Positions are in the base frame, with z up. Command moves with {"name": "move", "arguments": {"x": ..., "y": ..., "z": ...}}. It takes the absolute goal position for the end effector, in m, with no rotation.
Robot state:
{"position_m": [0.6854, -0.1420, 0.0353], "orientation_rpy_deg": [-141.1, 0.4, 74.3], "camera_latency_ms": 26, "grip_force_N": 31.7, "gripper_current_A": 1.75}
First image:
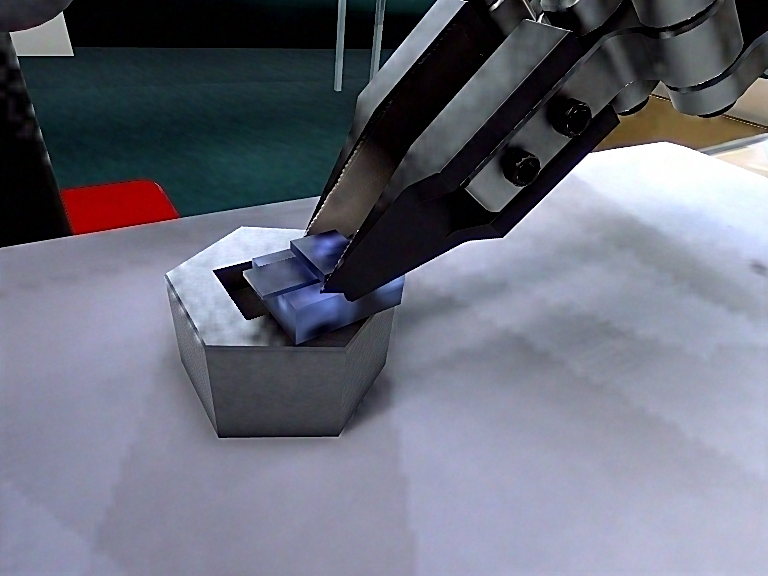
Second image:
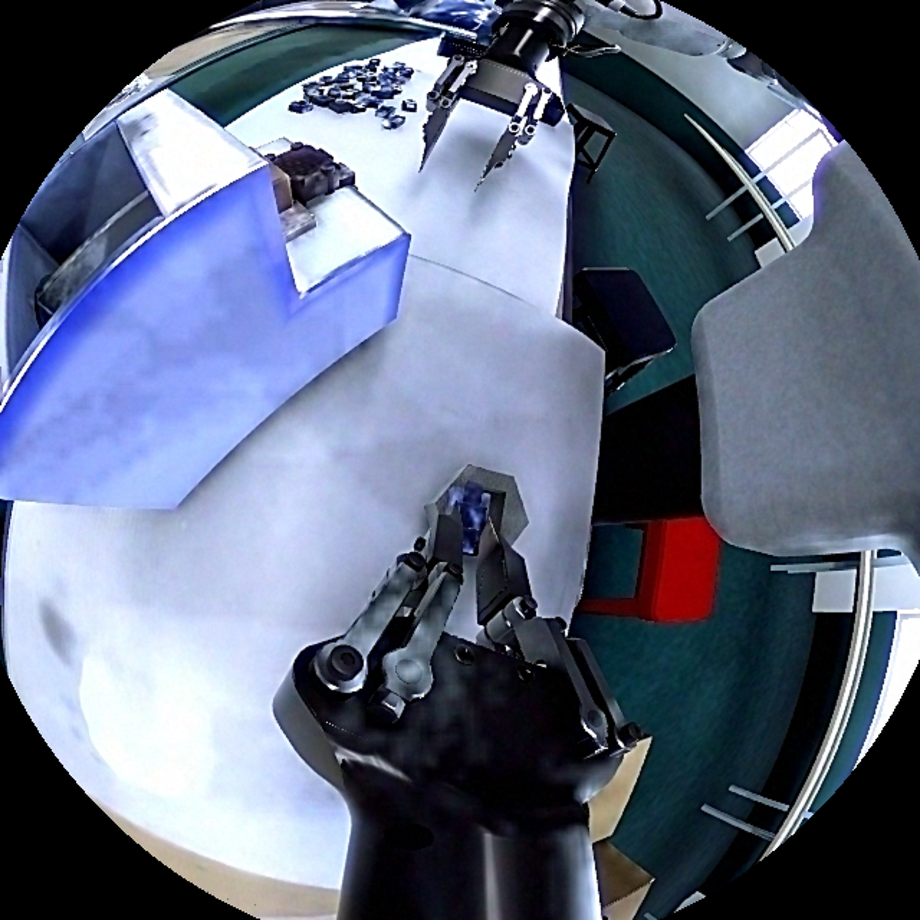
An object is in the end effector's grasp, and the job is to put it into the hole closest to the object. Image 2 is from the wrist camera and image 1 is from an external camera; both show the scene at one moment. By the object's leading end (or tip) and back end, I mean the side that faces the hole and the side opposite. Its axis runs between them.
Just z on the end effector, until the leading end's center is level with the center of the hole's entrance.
{"name": "move", "arguments": {"x": 0.6854, "y": -0.1420, "z": 0.0349}}
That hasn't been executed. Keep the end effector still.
{"name": "move", "arguments": {"x": 0.6854, "y": -0.1420, "z": 0.0353}}
